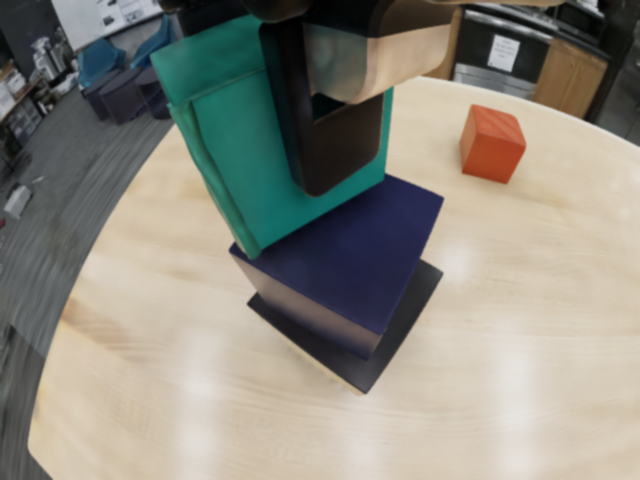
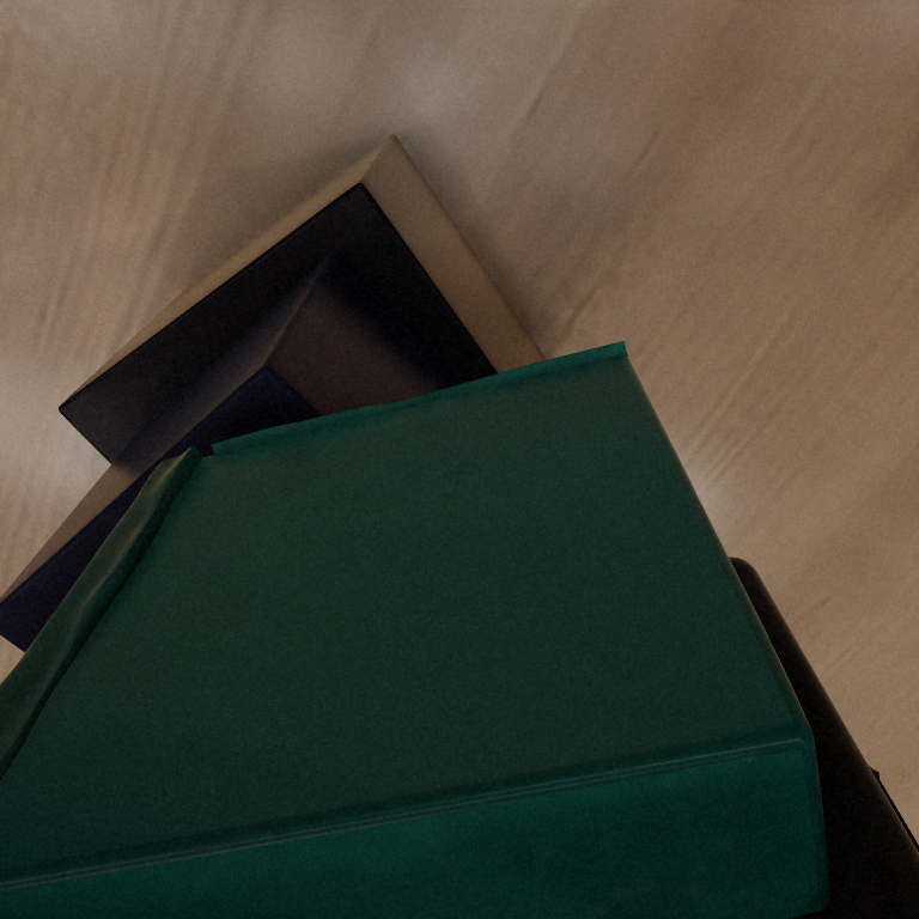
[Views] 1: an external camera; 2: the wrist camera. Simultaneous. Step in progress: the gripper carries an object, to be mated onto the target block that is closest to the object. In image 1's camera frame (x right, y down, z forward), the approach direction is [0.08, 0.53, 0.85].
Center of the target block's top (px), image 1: (342, 220)
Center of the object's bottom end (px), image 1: (282, 172)
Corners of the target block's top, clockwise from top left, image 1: (314, 146), (446, 196), (382, 337), (225, 250)
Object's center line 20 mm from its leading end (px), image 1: (269, 120)
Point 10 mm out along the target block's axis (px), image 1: (341, 198)
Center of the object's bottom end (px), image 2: (446, 589)
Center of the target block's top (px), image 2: (277, 640)
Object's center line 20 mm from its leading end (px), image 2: (440, 737)
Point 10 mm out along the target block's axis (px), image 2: (257, 703)
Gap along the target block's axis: 5.9 mm
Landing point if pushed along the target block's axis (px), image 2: (447, 557)
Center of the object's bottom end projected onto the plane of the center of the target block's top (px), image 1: (285, 184)

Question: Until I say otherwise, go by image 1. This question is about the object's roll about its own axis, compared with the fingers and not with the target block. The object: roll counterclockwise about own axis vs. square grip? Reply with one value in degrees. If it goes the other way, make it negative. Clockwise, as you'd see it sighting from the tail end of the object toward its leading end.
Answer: -5

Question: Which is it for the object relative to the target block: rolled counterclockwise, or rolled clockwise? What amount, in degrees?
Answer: 25 degrees clockwise

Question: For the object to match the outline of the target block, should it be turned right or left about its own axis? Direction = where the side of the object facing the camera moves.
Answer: Right

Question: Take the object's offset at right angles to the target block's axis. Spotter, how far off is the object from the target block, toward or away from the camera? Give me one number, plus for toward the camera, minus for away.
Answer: -17.8 mm

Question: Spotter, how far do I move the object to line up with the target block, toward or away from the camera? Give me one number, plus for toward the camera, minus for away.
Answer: +17.8 mm

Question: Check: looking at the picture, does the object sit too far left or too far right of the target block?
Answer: Too far left

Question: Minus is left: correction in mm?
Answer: 15.4 mm

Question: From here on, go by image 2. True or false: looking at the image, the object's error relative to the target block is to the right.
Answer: True
